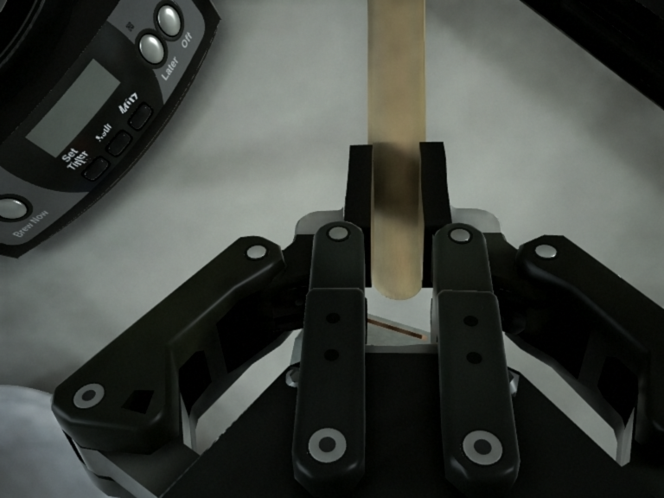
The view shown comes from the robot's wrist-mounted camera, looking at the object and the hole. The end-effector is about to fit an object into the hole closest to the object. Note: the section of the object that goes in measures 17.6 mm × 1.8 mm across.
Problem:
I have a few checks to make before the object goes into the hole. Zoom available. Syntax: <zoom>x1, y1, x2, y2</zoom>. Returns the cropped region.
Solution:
<zoom>320, 120, 580, 380</zoom>
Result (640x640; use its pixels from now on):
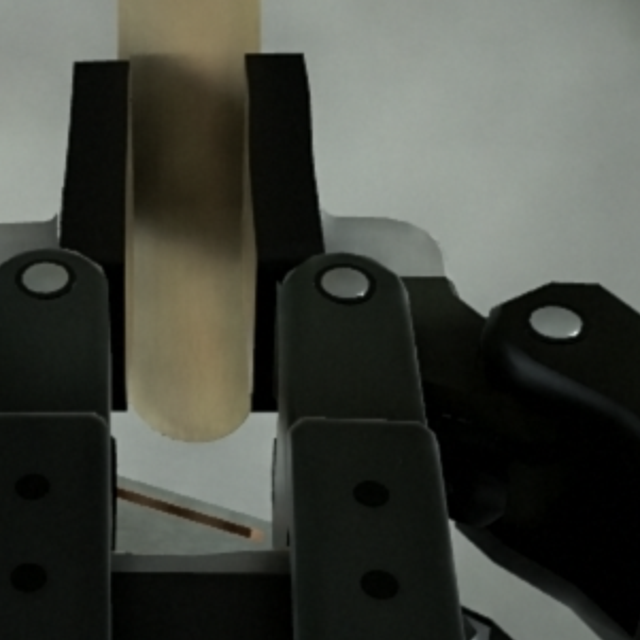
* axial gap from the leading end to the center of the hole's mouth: 5 mm
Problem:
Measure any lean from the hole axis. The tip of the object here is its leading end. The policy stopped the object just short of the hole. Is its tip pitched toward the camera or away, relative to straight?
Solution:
Its tip is pitched away from the camera.
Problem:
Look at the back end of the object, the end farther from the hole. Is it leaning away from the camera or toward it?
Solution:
Toward it
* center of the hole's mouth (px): [180, 512]
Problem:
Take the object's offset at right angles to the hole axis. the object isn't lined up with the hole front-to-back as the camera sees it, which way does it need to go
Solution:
forward, toward the camera
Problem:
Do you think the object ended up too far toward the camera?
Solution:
No
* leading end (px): [189, 440]
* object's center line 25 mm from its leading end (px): [188, 267]
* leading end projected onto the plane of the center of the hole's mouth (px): [180, 471]
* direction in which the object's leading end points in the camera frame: [0.04, 0.90, 0.44]
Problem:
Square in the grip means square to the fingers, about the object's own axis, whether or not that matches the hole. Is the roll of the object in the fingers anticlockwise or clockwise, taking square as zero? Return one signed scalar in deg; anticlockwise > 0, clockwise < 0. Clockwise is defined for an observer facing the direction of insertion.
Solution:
-14
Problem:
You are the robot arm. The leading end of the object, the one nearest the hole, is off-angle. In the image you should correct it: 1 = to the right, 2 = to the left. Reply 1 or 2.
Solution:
2
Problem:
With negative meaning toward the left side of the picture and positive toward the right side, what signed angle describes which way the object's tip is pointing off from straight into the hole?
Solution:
+13°
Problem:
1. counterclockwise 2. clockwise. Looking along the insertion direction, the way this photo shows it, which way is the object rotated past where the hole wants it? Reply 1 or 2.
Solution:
2
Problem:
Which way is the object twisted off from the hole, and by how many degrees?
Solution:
Clockwise, 3°
